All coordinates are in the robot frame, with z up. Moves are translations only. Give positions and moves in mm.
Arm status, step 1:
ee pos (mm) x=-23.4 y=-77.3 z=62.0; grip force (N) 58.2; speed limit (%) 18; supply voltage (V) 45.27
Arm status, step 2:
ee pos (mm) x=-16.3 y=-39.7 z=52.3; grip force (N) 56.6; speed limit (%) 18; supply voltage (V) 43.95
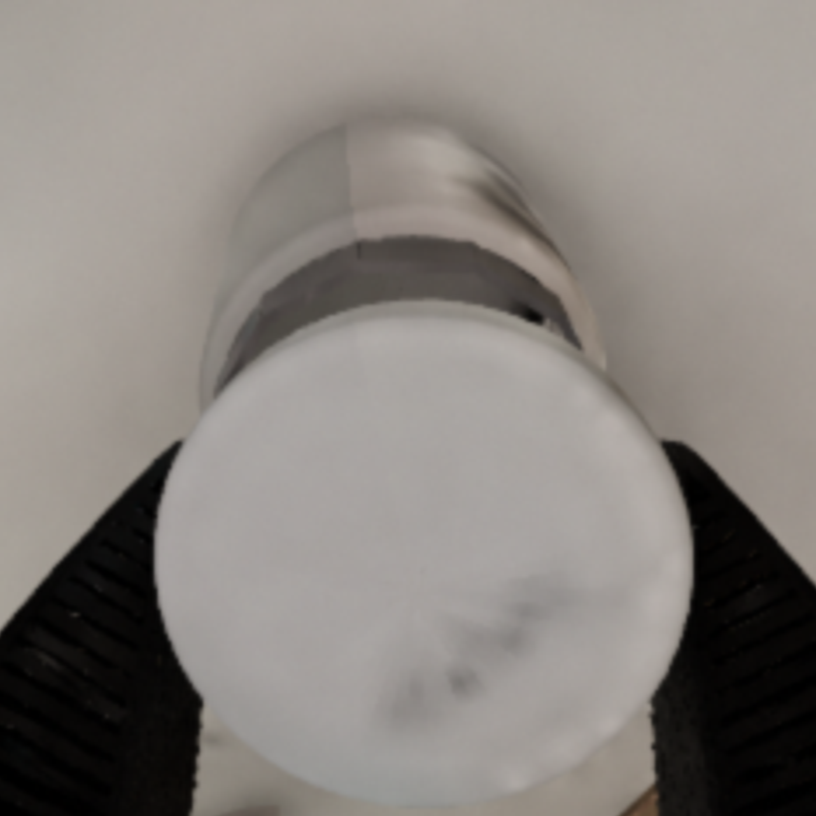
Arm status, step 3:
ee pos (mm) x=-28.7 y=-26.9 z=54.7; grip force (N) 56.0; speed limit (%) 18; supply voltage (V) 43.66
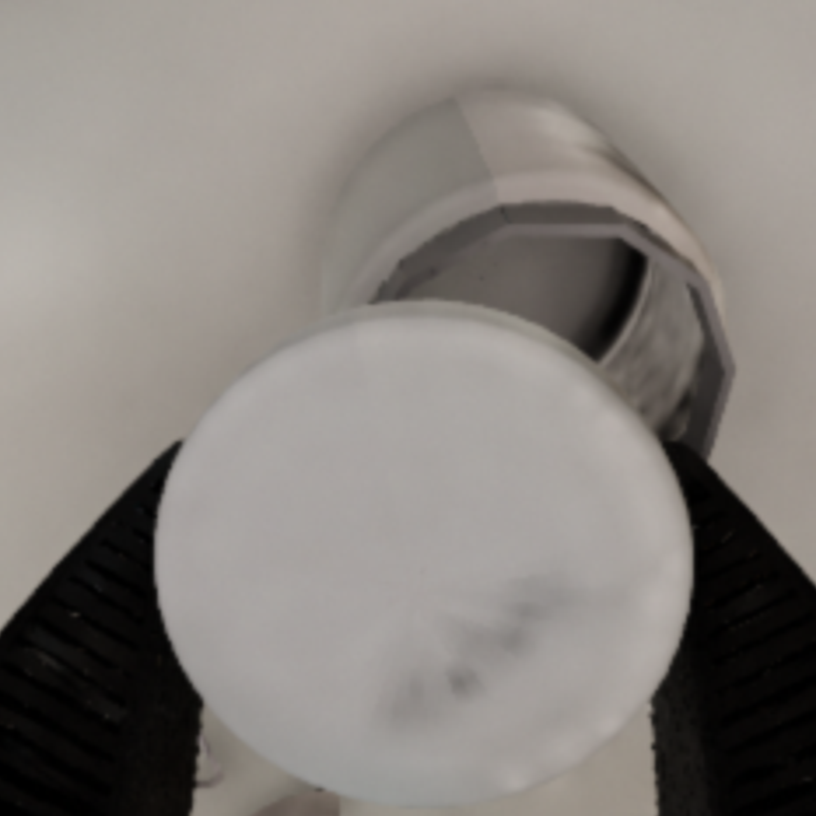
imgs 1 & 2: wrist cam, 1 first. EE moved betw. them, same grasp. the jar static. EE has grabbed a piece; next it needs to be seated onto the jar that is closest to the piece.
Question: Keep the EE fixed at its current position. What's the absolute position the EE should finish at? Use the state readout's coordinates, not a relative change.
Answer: x=-28.7 y=-26.9 z=54.7

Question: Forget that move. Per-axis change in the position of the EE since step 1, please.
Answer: x=-5.3 y=50.4 z=-7.3
